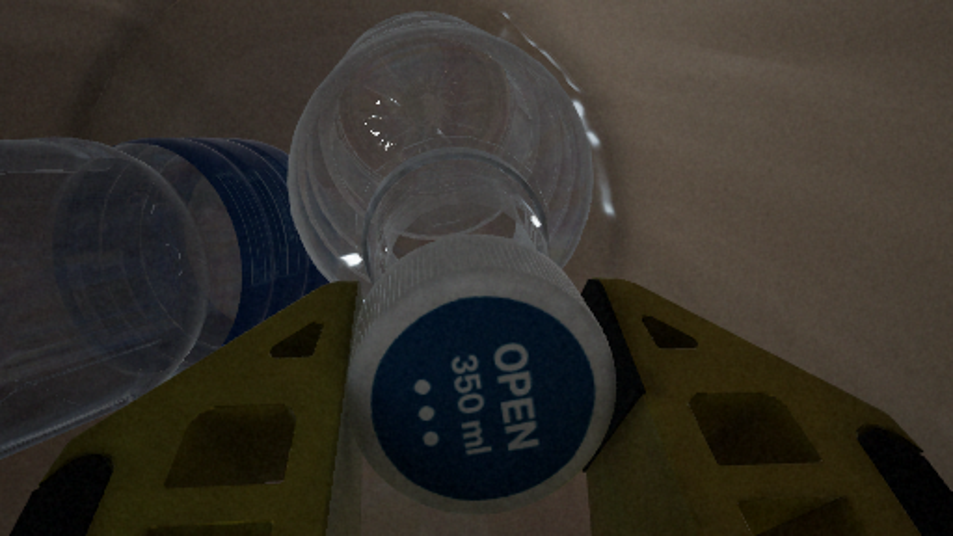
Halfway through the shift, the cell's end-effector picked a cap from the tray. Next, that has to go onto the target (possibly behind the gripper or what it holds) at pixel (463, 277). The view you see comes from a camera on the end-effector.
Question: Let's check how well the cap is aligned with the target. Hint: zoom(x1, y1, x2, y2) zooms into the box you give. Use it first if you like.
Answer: zoom(300, 50, 780, 530)
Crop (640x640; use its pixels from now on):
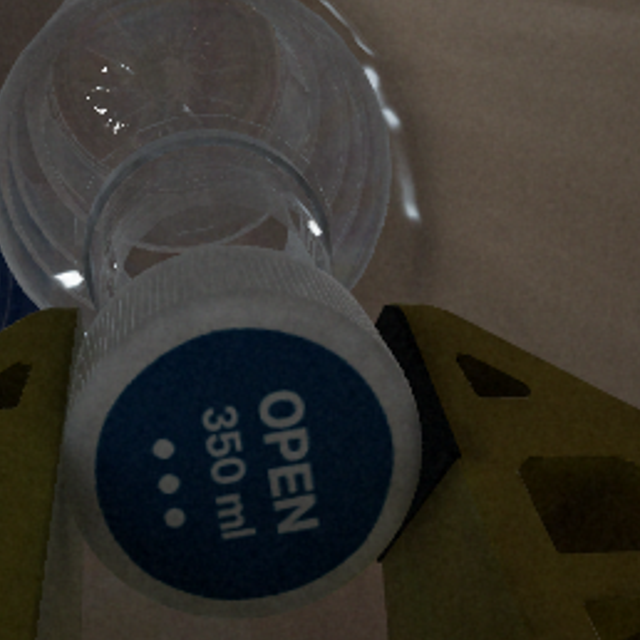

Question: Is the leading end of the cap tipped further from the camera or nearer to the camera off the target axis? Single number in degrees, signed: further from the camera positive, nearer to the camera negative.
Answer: 5

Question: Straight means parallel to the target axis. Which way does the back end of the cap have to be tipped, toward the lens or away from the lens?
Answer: Away from the lens

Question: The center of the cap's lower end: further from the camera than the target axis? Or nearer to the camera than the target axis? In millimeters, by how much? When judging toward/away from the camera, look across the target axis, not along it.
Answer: Further, 4.3 mm

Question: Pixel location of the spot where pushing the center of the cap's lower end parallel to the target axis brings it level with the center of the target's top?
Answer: (219, 339)

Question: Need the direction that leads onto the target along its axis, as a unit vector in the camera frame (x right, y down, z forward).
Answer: [-0.11, -0.37, 0.92]

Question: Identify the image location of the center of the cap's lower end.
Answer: (231, 397)

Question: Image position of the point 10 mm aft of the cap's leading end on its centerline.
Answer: (241, 444)

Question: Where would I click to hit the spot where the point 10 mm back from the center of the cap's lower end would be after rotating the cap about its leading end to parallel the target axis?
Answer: (242, 453)

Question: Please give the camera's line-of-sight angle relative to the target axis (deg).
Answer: 23 degrees

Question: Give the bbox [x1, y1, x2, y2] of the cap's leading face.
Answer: [71, 245, 385, 536]

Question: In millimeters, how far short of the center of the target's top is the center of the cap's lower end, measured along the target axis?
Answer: 13.1 mm

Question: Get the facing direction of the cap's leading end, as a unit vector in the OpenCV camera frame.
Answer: [-0.09, -0.29, 0.95]

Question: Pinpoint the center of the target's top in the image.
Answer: (218, 303)
